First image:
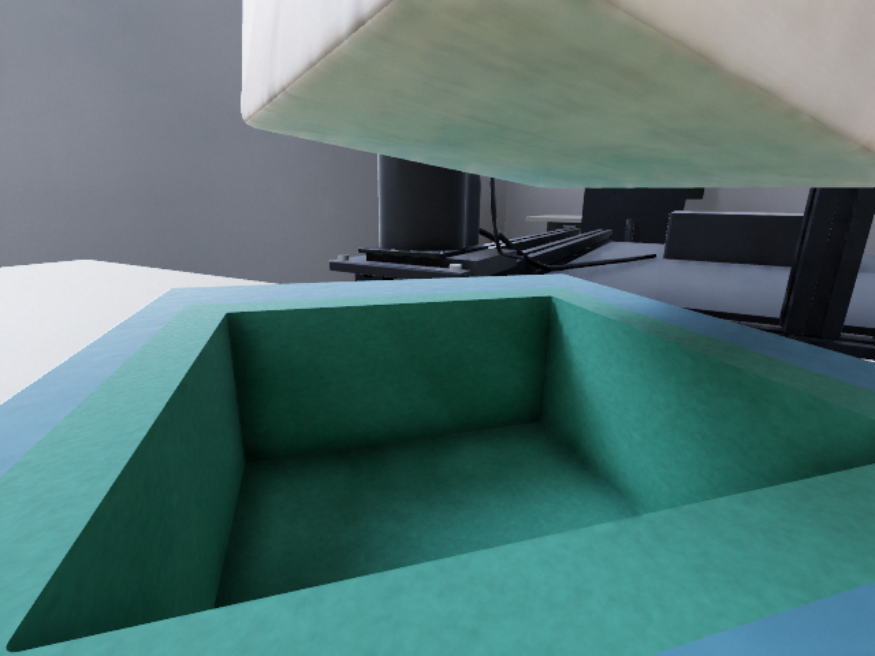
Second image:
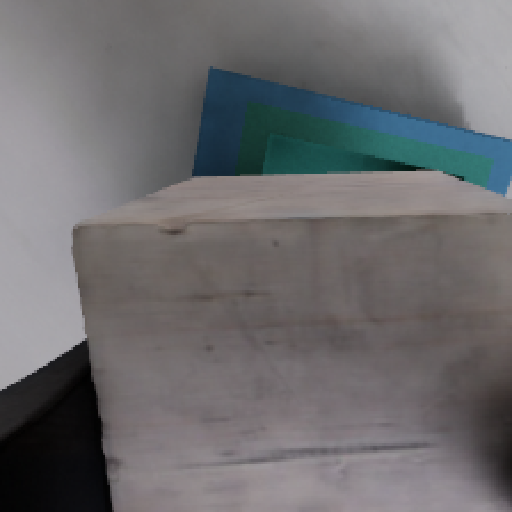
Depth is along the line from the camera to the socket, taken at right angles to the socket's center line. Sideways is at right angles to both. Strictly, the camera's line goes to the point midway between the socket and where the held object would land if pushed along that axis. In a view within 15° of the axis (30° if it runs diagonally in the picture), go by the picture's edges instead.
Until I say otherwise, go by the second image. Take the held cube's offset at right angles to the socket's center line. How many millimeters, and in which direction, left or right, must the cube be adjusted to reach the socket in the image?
15.3 mm, right

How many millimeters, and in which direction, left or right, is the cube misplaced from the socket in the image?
15.3 mm, left

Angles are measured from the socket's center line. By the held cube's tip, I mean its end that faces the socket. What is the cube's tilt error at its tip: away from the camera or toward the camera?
The tip is off by 3.5° away from the camera.

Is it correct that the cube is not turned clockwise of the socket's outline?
Yes

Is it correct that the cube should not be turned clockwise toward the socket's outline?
No

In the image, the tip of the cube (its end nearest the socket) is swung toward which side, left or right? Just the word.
right

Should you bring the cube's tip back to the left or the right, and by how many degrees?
The left, 5.9°
